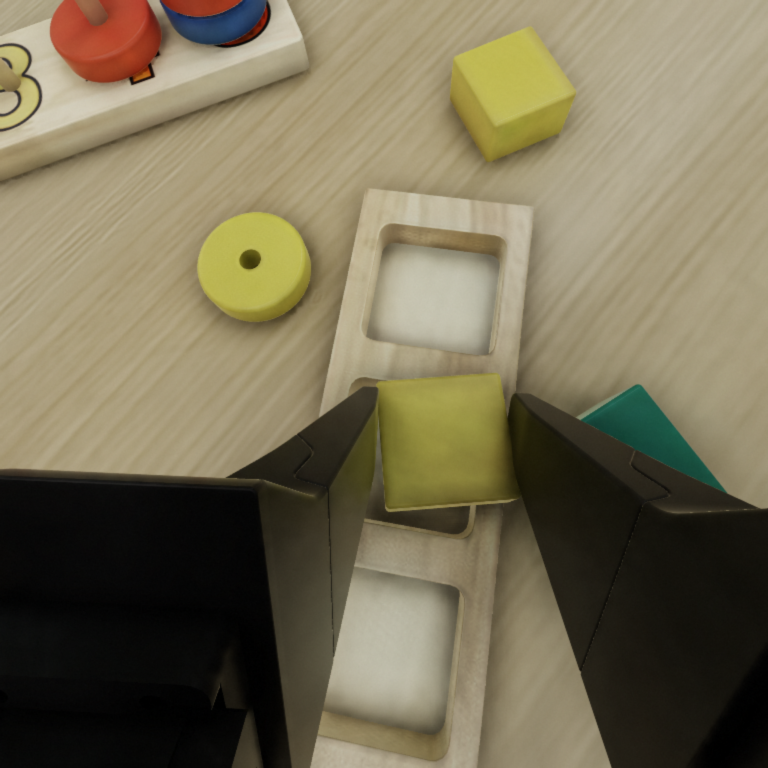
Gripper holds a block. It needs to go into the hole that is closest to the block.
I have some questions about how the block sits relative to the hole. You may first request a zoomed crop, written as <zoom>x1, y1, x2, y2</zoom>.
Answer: <zoom>200, 260, 630, 690</zoom>
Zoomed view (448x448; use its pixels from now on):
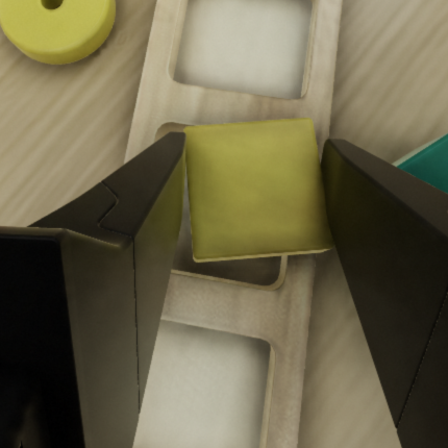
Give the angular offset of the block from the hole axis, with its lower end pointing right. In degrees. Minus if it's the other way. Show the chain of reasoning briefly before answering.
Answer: Lower end at [250, 193]
10 mm back along its center line: [255, 184]
If it were straight, that would be at [253, 189]
The difference has a component of 2.6 px right
At about 4.32 px/mm, that's 2.6 / 4.32 = 0.6 mm
Its tail end leans asin(0.6 / 10) = 3° that way, so its lower end points left
So: -3
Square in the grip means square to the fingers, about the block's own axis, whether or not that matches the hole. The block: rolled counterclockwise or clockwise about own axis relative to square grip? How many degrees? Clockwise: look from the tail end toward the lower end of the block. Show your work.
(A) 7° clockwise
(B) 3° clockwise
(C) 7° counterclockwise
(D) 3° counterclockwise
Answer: Across its lower end, its midline runs from [188, 198] to [312, 188]
Square in the fingers, that would run from [188, 190] to [313, 196]
So it's rolled about 7° counterclockwise
So: C
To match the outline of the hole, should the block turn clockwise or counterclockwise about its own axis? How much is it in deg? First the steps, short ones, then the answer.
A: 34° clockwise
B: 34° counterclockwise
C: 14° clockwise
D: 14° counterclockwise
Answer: Across its lower end, its midline runs from [188, 198] to [312, 188]
Matched to the hole, that would run from [189, 183] to [313, 204]
So it's rolled about 14° counterclockwise
So: C
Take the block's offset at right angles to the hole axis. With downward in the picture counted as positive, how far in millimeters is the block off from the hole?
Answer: -1.7 mm
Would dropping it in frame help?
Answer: Yes
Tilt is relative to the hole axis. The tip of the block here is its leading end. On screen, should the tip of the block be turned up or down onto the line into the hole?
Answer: up
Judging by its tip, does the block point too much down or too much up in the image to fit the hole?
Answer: down
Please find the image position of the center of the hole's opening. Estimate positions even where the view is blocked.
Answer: [217, 202]
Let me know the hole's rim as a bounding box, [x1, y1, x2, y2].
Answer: [129, 119, 302, 294]
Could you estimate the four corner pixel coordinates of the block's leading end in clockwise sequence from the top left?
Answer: [184, 139], [303, 130], [323, 252], [193, 263]
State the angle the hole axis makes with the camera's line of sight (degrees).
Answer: 5°
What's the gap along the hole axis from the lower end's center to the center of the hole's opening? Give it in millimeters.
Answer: Hard to tell from nearly end-on: about 0 to 9 mm. A look from the side would settle it.
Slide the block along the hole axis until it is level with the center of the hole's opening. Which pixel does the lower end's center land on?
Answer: [249, 195]
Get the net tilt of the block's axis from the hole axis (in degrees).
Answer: 7°
